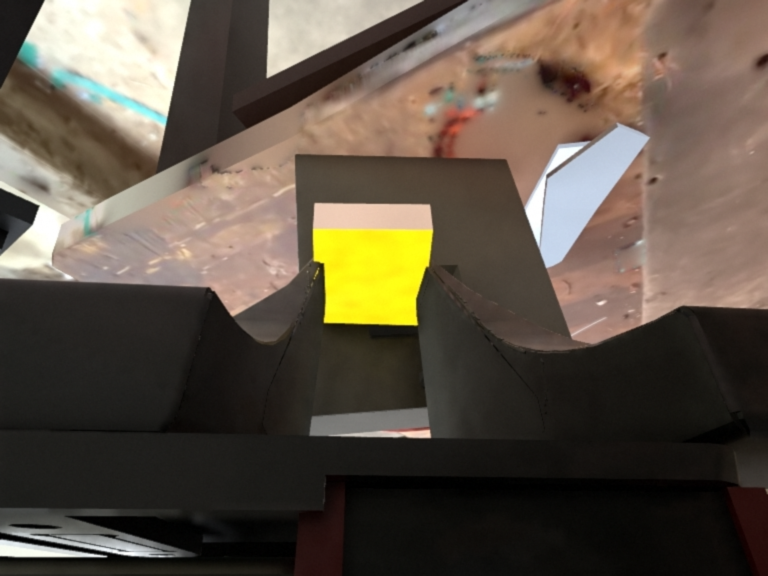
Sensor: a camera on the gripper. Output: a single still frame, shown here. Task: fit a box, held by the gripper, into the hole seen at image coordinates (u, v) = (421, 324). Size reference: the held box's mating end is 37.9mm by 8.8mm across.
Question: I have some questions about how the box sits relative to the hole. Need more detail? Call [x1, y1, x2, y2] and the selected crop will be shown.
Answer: [240, 130, 570, 460]
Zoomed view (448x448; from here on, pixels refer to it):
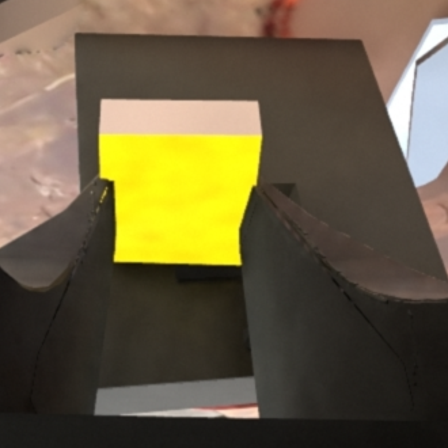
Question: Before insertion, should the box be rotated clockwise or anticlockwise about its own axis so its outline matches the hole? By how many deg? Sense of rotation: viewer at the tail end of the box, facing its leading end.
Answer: 5° anticlockwise
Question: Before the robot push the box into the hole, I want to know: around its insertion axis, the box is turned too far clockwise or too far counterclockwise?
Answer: Too far clockwise
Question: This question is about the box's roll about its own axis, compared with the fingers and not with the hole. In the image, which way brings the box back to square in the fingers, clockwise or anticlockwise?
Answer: clockwise
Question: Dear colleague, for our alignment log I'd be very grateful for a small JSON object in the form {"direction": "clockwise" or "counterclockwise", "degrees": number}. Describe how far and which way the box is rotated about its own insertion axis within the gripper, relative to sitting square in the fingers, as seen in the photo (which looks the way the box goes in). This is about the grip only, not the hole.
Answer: {"direction": "counterclockwise", "degrees": 2}
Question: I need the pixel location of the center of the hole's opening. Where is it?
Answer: (246, 263)
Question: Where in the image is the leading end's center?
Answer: (175, 248)
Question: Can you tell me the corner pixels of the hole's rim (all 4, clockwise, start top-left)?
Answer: (172, 251), (311, 245), (319, 276), (176, 283)
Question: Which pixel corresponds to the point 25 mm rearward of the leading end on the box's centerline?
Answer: (185, 195)
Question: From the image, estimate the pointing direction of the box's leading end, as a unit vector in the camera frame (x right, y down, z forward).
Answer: [-0.13, 0.53, 0.84]
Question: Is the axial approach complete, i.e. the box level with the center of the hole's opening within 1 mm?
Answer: yes
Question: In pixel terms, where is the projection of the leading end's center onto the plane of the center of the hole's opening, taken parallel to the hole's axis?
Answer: (174, 249)
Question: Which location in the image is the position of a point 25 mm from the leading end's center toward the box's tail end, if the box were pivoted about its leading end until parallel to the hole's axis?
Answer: (187, 195)
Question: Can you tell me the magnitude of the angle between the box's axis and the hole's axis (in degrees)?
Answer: 1
